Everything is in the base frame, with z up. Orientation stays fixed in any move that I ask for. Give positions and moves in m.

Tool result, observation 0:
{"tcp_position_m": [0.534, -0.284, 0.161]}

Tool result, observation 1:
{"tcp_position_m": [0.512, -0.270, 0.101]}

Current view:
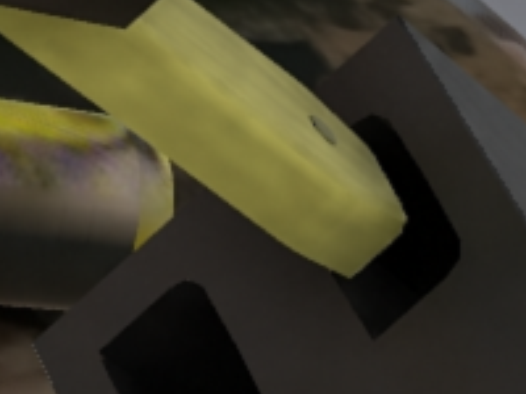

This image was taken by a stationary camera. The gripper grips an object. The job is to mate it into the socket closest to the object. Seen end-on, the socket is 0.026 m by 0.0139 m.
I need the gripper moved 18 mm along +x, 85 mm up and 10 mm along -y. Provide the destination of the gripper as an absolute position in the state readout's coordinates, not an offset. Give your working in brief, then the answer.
Now at [0.512, -0.270, 0.101]
Move by [0.018, -0.010, 0.085]
x: 0.512 + 0.018 = 0.530
y: -0.270 - 0.010 = -0.280
z: 0.101 + 0.085 = 0.186
Answer: [0.530, -0.280, 0.186]
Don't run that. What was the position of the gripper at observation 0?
[0.534, -0.284, 0.161]
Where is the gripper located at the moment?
[0.512, -0.270, 0.101]
